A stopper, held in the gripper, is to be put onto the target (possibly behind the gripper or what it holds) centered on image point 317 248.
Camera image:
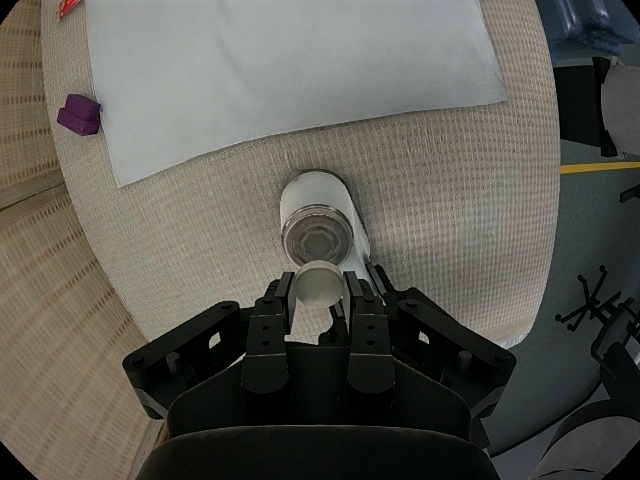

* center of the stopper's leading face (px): [319, 281]
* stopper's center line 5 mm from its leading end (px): [319, 286]
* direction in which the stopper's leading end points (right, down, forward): [-0.01, -0.40, 0.92]
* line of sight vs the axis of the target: 26°
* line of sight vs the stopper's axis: 33°
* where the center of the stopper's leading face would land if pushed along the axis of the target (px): [318, 256]
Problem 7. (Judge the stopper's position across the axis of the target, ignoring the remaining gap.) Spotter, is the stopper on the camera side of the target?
No
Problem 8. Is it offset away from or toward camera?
Away
